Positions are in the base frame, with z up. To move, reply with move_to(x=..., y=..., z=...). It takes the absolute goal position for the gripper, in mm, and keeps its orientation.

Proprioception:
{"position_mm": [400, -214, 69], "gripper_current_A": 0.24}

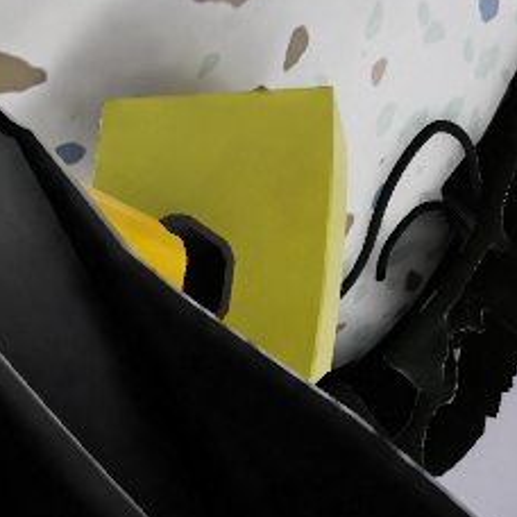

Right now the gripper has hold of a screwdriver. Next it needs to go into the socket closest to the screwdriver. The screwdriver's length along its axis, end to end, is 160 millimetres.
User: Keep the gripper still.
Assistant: move_to(x=400, y=-214, z=69)

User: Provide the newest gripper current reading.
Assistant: 0.24 A
